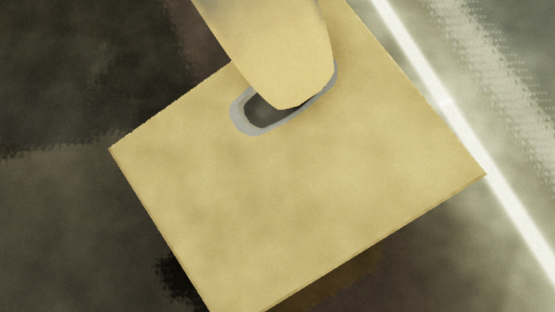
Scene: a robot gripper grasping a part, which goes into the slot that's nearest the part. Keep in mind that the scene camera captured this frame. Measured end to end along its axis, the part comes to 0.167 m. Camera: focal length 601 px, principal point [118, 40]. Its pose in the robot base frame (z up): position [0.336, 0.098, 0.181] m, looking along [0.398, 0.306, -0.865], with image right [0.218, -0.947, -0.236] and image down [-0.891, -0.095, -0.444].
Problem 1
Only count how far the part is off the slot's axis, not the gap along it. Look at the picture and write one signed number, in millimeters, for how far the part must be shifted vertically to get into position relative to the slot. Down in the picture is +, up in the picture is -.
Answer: -1 mm

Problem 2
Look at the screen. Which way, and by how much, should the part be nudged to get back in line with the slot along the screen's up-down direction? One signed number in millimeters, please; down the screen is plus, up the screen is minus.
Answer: -1 mm

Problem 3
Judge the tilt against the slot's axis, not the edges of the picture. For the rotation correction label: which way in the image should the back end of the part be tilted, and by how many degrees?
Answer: Right, 7°

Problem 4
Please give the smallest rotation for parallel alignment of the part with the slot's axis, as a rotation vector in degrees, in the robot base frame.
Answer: [8, -9, 3]

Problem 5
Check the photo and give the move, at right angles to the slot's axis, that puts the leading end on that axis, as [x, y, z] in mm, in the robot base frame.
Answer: [0.3, 4.4, 0.1]

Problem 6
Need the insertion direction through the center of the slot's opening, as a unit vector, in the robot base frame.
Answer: [0.33, 0.00, -0.94]

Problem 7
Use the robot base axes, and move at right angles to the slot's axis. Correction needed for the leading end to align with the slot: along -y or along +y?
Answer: +y

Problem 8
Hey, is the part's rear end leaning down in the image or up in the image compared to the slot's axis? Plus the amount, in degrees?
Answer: 10° up

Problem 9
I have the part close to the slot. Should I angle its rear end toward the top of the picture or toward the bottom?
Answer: Bottom

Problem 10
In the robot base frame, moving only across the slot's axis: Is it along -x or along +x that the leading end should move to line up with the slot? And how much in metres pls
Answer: 0.000 m
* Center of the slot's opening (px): [283, 92]
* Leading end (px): [308, 95]
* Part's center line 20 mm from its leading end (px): [290, 66]
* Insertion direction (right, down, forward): [0.29, 0.13, 0.95]
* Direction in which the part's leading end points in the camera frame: [0.40, 0.30, 0.87]

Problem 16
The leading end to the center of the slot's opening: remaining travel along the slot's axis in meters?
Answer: Hard to tell from nearly end-on: roughly 0.000 to 0.010 m. A look from the side would settle it.
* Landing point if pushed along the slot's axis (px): [308, 97]
